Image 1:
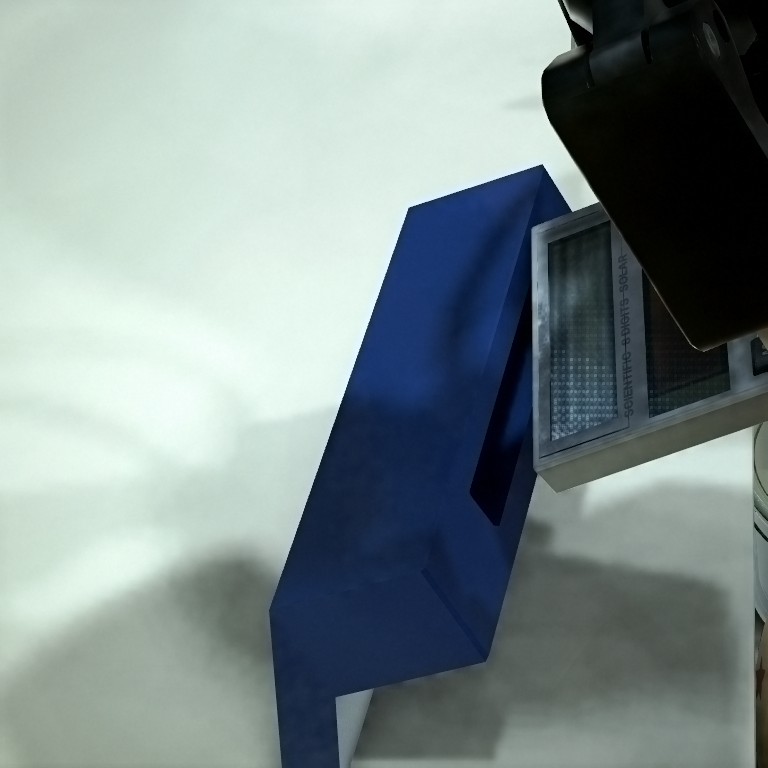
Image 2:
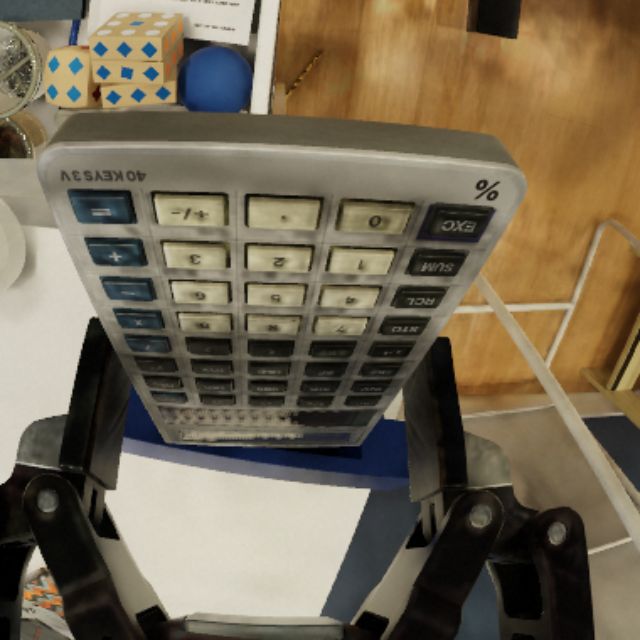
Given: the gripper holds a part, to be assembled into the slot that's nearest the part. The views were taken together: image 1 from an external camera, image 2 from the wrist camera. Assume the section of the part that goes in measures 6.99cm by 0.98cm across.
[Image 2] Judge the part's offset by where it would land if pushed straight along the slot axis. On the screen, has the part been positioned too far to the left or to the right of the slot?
It has been positioned too far to the left.

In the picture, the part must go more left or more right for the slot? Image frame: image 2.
More right

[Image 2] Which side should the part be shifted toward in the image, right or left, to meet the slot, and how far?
Right, 4.4 mm

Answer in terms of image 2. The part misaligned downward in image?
Yes

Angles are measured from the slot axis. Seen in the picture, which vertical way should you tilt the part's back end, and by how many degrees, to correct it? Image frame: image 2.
Down, 3°

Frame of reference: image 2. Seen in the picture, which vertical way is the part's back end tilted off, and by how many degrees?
Up, 3°

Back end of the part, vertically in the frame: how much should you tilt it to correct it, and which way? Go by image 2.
3°, down

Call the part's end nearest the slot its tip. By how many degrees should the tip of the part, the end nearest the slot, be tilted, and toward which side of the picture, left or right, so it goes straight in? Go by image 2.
9° to the left

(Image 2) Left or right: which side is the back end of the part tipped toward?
Left

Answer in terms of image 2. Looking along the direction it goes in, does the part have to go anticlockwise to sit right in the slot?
No
